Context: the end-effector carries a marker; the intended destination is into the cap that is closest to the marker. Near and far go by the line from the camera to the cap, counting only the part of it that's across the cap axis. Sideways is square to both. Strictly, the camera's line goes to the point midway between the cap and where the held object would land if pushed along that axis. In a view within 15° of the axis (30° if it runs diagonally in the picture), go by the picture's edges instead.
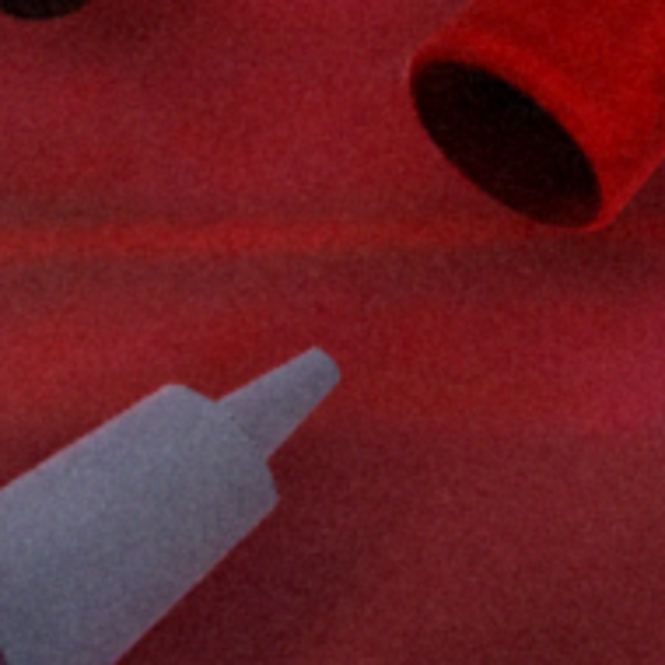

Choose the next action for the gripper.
Tilt the marker's back end 9 deg right, pivoting on its leading end. Move the marker 2.6 mm toward the camera. Then slide it straight in.
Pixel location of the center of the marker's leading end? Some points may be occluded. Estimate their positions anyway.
(326, 364)
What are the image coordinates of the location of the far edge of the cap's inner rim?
(473, 180)
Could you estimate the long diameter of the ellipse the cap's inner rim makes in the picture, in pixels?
222 px
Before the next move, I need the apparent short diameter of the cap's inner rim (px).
99 px
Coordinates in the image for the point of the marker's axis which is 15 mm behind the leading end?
(77, 556)
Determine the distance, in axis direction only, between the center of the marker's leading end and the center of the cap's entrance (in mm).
15.9 mm
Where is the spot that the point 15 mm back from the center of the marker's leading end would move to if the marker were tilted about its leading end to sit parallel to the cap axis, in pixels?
(113, 589)
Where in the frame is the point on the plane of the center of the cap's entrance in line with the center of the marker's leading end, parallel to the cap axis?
(508, 172)
